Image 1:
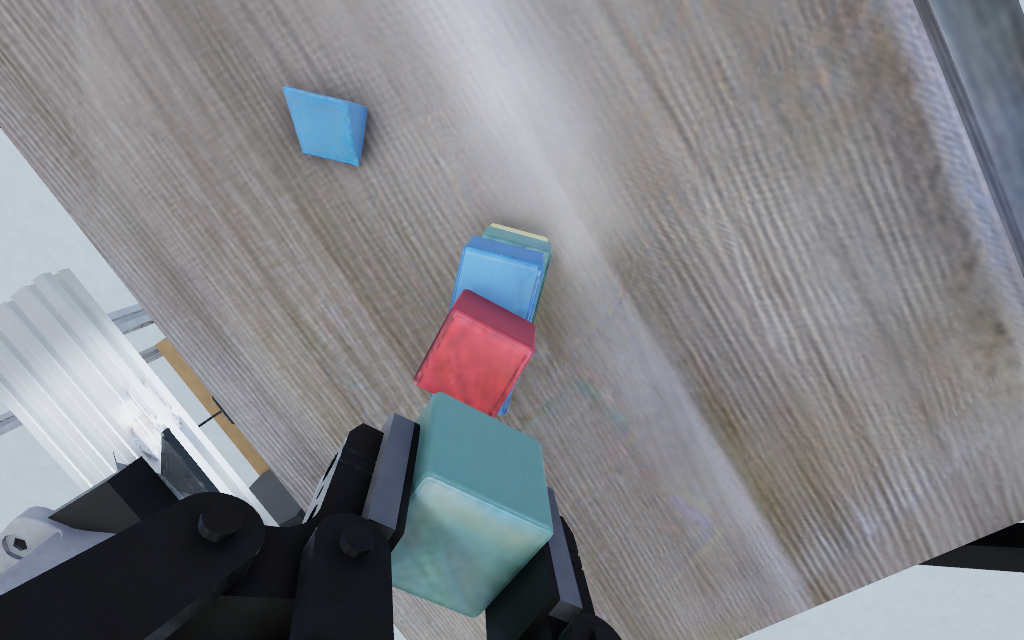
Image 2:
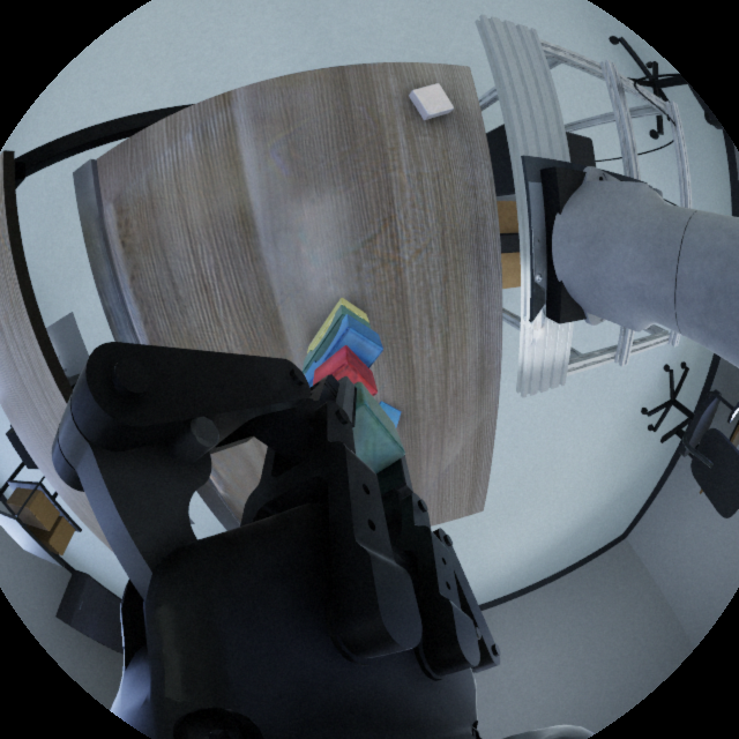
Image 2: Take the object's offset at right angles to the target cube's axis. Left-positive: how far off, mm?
-2 mm

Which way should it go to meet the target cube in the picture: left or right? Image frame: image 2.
Left

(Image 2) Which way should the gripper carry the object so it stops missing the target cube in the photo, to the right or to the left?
It should carry it to the left.

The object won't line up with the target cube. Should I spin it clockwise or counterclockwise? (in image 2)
Spin it 5° counterclockwise.

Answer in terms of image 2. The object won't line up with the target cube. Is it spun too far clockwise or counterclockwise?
It's spun 5° too far clockwise.

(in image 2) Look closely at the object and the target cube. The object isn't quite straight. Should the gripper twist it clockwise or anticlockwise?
anticlockwise

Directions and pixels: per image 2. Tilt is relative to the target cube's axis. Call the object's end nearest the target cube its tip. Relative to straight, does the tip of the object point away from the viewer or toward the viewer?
away

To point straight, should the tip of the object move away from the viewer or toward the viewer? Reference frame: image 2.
toward

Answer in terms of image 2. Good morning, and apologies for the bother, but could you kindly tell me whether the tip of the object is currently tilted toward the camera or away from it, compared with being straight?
Away

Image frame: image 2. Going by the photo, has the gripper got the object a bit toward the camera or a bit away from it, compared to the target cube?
A bit toward the camera, 8 mm.

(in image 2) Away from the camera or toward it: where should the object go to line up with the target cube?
Away from it

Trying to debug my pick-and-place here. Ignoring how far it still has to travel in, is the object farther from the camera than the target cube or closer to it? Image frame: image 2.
Closer
